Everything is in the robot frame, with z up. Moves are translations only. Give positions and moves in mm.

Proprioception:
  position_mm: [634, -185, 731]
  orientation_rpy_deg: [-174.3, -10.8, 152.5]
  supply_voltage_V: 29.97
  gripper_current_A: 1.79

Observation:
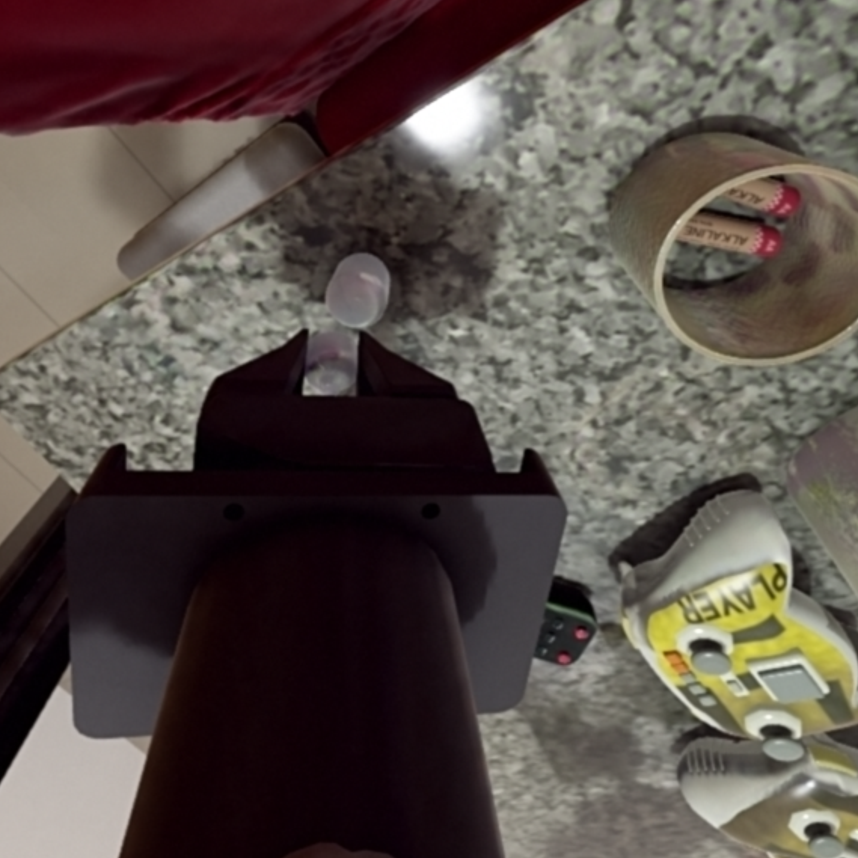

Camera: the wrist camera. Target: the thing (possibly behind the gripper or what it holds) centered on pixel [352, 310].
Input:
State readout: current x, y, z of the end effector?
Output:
[634, -185, 731]

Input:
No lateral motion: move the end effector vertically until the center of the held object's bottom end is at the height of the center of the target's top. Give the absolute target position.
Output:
[634, -185, 717]

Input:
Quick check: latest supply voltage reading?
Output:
29.97 V
